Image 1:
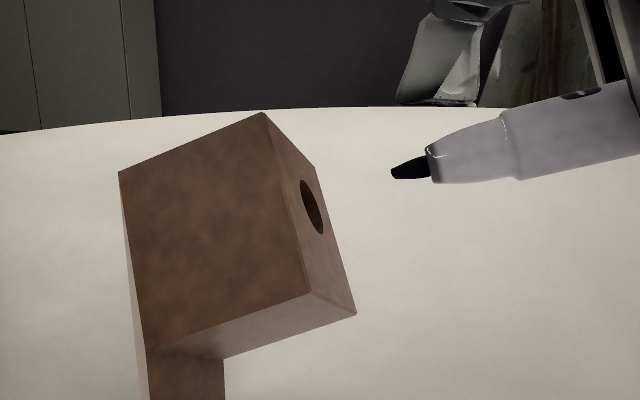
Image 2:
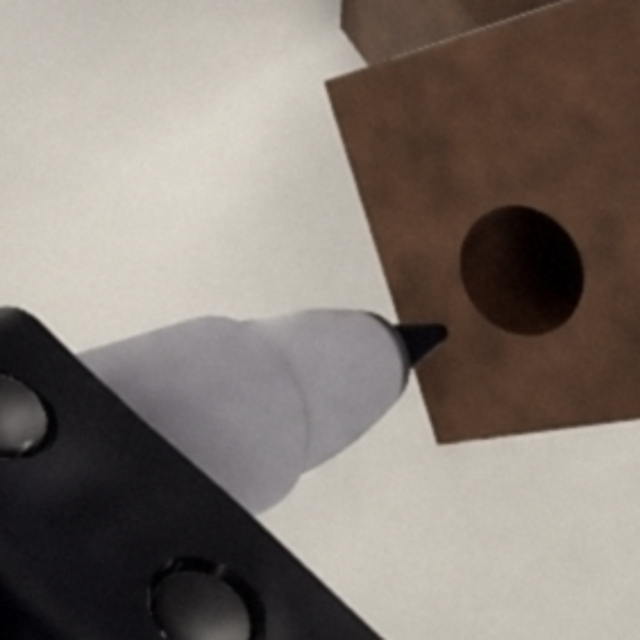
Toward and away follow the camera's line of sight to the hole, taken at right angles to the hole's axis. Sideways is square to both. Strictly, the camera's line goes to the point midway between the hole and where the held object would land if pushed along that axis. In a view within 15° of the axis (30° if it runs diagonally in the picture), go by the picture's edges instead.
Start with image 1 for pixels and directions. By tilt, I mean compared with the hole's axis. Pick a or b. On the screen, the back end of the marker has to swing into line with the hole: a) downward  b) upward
b
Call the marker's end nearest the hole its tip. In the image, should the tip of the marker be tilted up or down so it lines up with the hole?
down
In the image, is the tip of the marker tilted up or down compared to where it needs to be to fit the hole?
up
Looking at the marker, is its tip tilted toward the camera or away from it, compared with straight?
toward
